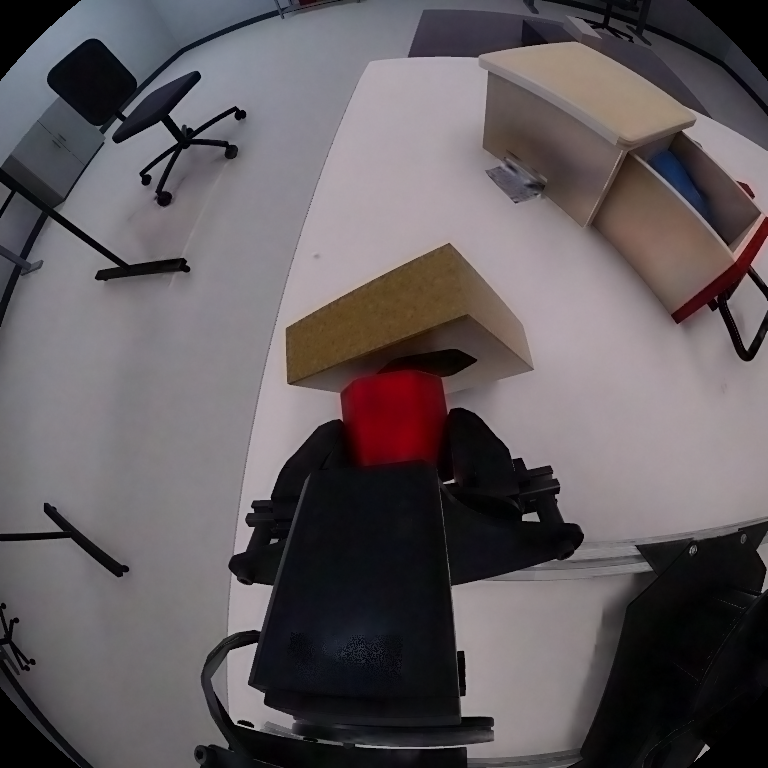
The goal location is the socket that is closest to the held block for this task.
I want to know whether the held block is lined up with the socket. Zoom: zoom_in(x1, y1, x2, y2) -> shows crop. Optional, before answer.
zoom_in(220, 260, 510, 550)
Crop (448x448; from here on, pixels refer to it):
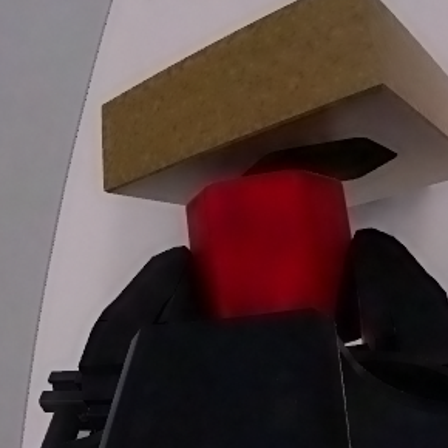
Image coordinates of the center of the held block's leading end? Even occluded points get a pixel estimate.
(262, 190)
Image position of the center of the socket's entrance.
(319, 167)
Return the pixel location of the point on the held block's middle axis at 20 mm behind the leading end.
(273, 264)
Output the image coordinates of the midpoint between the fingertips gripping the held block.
(275, 272)
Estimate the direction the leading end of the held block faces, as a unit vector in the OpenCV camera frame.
[-0.13, -0.97, 0.22]
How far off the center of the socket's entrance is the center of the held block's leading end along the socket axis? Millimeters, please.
6.5 mm
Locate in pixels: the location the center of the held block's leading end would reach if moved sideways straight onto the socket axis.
(322, 189)
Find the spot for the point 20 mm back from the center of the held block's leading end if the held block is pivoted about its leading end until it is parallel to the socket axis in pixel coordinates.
(272, 264)
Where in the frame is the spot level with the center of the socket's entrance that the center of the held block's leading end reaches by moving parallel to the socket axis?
(259, 167)
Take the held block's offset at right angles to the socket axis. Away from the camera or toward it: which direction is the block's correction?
Away from the camera.
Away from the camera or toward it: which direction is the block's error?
Toward the camera.
